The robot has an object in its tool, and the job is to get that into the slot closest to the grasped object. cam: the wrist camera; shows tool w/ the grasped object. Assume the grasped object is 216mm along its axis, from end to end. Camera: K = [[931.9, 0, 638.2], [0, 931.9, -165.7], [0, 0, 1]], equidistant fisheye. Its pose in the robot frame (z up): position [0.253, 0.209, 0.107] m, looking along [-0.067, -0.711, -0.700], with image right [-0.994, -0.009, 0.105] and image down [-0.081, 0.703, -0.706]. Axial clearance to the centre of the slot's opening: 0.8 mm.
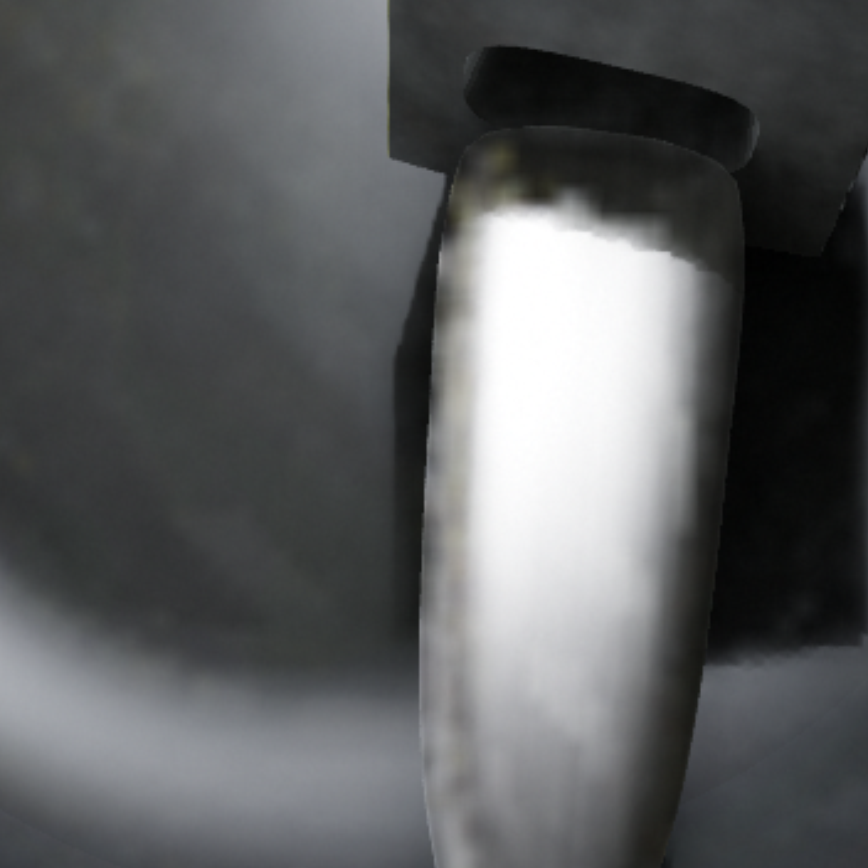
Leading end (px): [602, 140]
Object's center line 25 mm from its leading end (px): [580, 410]
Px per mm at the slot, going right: 12.1
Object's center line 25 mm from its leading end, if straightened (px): [530, 391]
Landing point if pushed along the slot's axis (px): [604, 134]
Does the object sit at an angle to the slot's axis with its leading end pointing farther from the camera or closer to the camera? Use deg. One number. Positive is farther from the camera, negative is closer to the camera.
-3.3
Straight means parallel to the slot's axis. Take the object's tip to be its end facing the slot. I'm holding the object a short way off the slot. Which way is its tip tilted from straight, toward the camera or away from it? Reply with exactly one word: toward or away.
toward
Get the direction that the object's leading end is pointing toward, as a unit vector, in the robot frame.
[-0.05, -0.97, -0.25]
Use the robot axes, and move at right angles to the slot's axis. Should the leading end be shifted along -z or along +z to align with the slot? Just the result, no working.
+z
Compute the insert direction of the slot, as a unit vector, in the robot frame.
[-0.18, -0.93, -0.32]
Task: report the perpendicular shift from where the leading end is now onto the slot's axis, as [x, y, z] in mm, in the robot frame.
[-0.1, -0.7, 2.2]
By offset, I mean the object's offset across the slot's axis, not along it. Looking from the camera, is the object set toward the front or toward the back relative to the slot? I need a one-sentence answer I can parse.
It is set toward the back.
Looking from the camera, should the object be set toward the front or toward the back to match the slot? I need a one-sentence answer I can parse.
It should be set toward the front.
